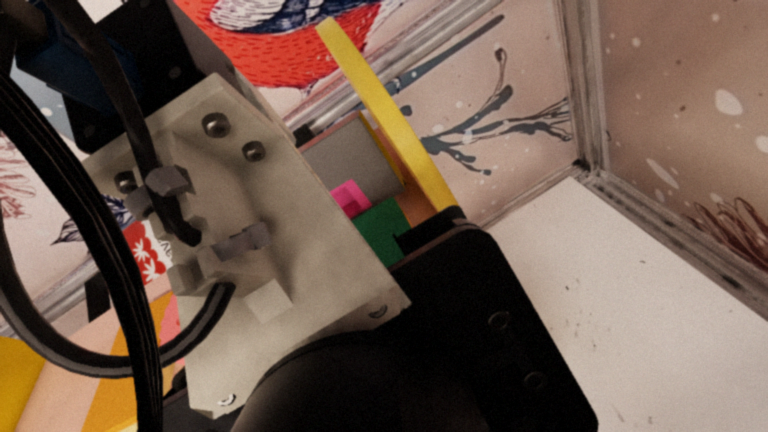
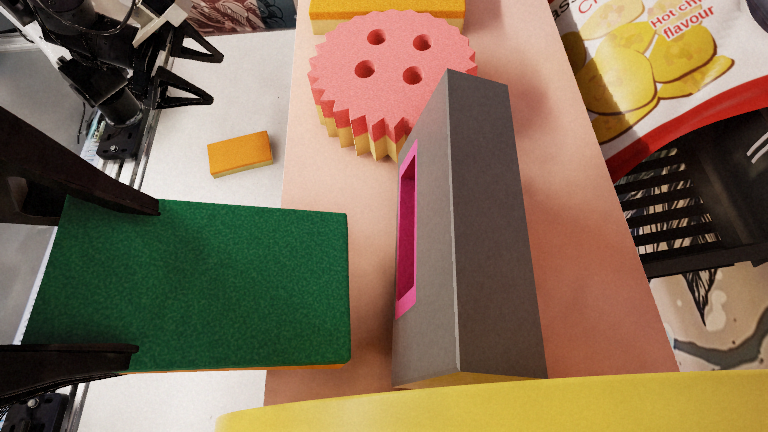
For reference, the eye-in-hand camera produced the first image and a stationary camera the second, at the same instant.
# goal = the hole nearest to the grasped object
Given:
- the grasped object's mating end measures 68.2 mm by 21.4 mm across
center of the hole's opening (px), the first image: (317, 218)
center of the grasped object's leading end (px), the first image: (360, 230)
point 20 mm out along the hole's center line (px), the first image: (313, 230)
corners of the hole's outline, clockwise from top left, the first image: (272, 229), (345, 185), (362, 208), (290, 250)
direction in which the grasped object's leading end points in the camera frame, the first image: [-0.14, -0.35, 0.92]
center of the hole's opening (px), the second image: (406, 225)
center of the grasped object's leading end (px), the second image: (344, 288)
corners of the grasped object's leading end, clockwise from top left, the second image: (348, 212), (352, 363), (341, 367), (339, 230)
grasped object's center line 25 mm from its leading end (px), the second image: (289, 287)
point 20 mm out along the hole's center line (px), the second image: (366, 218)
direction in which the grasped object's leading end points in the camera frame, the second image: [0.95, 0.08, 0.30]
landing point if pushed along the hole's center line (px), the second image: (394, 294)
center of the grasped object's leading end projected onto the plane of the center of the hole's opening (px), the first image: (360, 216)
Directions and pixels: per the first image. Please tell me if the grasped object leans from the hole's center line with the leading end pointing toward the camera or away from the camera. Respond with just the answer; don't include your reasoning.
away
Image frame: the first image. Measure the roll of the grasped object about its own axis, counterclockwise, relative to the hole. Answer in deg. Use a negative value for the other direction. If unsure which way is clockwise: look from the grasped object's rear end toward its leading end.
-1
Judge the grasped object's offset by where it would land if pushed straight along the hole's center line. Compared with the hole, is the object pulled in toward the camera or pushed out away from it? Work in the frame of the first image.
Pulled in
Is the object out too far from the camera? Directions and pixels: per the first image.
No
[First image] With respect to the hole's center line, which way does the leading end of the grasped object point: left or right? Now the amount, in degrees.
left, 4°
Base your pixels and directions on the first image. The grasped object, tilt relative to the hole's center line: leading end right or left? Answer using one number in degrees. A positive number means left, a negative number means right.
4
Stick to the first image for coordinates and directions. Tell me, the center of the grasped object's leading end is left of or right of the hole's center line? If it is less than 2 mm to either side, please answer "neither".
right
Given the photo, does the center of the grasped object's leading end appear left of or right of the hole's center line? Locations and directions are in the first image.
right
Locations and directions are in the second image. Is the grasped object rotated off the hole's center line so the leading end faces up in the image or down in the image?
up
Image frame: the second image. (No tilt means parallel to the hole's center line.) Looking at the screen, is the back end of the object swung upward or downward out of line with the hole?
downward
